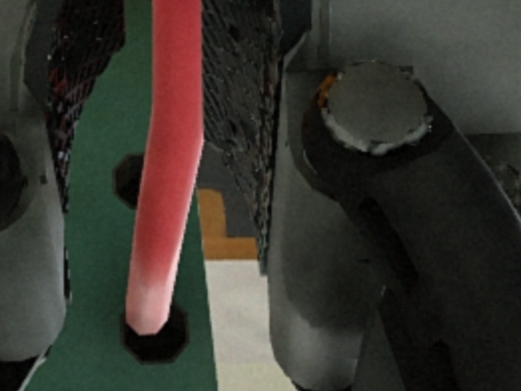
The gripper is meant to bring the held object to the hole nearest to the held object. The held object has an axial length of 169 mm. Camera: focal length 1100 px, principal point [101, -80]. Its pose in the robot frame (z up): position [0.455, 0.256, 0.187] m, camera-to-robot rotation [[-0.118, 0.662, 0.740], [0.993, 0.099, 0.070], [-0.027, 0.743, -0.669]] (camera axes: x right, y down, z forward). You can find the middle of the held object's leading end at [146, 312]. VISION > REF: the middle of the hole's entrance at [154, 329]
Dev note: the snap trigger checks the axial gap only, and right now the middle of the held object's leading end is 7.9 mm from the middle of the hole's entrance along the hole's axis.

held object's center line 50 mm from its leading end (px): [146, 196]
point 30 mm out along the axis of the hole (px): [152, 267]
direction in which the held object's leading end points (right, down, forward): [0.03, 0.67, 0.74]
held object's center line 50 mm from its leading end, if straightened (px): [142, 196]
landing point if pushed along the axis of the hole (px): [147, 327]
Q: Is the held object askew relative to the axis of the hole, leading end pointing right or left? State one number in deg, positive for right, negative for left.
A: -0.9
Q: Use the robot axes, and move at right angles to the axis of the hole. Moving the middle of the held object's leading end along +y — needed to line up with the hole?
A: yes
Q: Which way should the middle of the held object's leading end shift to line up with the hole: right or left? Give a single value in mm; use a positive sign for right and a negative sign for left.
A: 1.6
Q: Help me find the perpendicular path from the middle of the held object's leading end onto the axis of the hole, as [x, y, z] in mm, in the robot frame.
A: [-0.3, 1.6, 0.2]
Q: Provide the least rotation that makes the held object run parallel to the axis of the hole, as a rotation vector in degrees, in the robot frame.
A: [0, 0, 1]
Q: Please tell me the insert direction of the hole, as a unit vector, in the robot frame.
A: [0.99, 0.16, 0.00]
